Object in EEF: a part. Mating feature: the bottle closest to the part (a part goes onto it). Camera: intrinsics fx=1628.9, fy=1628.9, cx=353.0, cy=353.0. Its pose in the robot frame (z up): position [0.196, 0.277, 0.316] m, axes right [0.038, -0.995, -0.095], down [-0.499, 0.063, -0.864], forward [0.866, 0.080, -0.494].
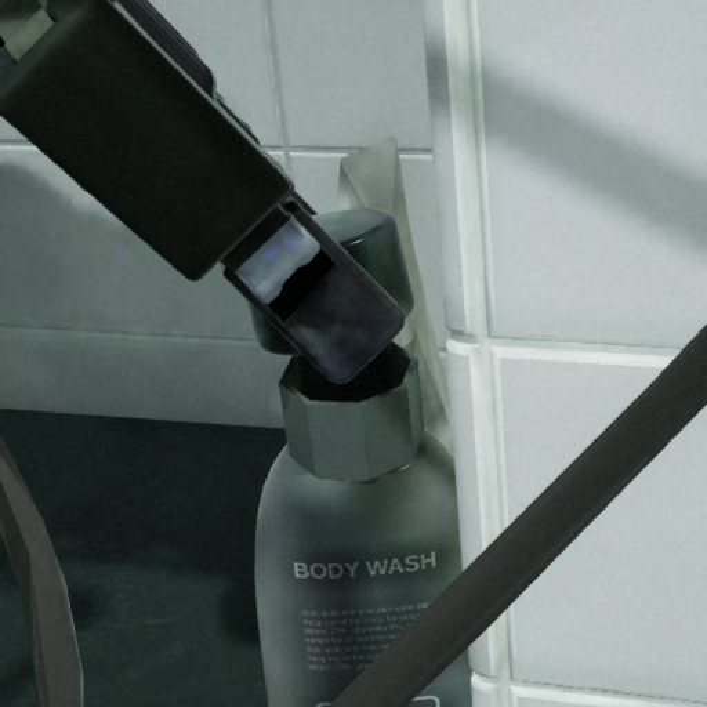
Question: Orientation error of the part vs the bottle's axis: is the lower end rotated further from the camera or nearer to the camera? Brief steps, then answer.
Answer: If it were straight, the part would be seen about 61° from end-on
It's seen about 73° from end-on
Its back end leans 73 - 61 = 12° further from the camera, so its lower end points nearer to the camera
Final answer: nearer

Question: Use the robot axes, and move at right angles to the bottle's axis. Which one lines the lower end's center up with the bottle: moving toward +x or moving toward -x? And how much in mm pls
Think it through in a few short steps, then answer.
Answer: Move to the right ≈ 1.6 mm, along [0.10, -1.00, 0.00]
Move further from the camera ≈ -9.4 mm, along [1.00, 0.10, 0.00]
x: 1.6 × 0.1 + -9.4 × 1.0 = -9.2 mm
Final answer: -x, 9.2 mm

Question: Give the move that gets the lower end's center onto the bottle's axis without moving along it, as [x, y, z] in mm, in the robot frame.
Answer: [-9.2, -2.5, 0.0]

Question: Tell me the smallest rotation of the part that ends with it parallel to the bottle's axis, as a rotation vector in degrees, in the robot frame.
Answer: [8, -11, 0]

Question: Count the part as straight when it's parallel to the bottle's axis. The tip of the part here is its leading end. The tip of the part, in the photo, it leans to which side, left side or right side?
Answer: right

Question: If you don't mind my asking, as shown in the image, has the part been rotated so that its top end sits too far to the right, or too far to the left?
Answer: Its top end sits 7° too far to the left.

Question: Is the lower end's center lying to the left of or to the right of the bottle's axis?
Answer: left

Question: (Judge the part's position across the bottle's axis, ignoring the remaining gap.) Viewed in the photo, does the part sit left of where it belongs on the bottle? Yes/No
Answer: Yes

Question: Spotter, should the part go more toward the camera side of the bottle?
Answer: Yes

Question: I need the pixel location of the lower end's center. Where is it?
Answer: (336, 328)

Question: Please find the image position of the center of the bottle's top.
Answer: (348, 369)

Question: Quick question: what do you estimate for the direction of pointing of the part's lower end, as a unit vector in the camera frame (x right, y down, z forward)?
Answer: [0.22, 0.92, 0.31]

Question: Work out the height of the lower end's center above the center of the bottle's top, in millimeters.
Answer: 5.5 mm

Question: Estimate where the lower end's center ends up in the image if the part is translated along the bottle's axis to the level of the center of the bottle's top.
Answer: (339, 349)
